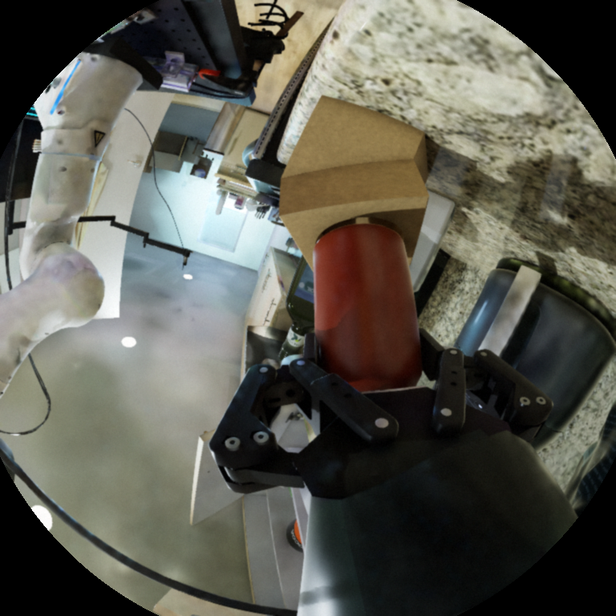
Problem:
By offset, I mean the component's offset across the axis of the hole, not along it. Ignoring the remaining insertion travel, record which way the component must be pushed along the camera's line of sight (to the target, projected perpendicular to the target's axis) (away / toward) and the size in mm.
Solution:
Away, 4.5 mm
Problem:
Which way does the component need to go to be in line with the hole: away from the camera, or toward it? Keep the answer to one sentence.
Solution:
It needs to go away from the camera.
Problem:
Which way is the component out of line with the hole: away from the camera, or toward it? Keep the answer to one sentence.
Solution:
It is out of line toward the camera.
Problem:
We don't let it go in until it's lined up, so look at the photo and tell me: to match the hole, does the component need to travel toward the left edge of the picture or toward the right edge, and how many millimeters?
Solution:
Toward the right edge, 1.6 mm
